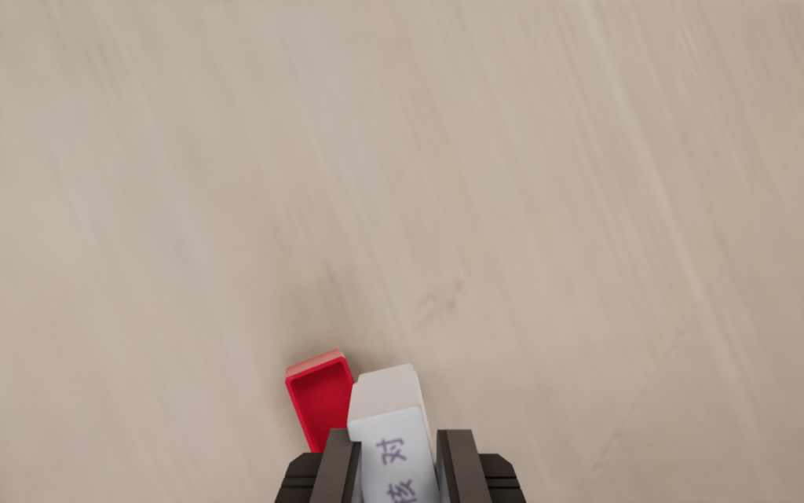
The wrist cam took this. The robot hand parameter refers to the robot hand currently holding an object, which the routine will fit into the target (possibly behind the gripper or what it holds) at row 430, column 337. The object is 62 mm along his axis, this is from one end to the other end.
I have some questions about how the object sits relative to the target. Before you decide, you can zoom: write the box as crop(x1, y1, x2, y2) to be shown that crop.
crop(260, 153, 610, 503)
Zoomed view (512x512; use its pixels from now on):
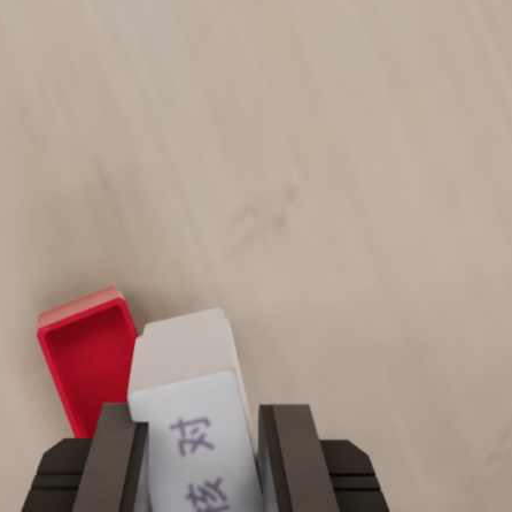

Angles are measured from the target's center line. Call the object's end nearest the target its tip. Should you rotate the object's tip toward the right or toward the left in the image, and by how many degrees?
Toward the left, 7°

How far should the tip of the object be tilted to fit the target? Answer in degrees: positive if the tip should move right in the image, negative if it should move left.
-7°

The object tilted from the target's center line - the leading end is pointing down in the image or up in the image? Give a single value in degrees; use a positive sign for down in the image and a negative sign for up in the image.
0

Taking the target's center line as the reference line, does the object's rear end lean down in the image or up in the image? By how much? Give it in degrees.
0°

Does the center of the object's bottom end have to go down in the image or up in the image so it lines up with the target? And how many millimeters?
Down, 0.2 mm

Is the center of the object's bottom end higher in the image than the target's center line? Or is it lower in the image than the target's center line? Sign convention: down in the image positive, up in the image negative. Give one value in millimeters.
-0.2

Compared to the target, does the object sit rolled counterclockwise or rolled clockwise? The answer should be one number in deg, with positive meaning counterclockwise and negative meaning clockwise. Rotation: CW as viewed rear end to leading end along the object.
-8

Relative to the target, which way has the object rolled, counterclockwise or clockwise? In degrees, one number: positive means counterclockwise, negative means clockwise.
-8

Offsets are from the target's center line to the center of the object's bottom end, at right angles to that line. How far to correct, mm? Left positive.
16.3 mm
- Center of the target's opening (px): (114, 405)
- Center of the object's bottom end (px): (203, 406)
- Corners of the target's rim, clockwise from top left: (41, 333), (120, 302), (186, 476), (107, 509)
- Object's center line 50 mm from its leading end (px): (207, 481)
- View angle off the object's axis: 12°
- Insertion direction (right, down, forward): [-0.14, 0.02, 0.99]
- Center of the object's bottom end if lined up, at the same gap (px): (115, 410)
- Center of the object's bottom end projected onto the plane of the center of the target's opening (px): (200, 402)
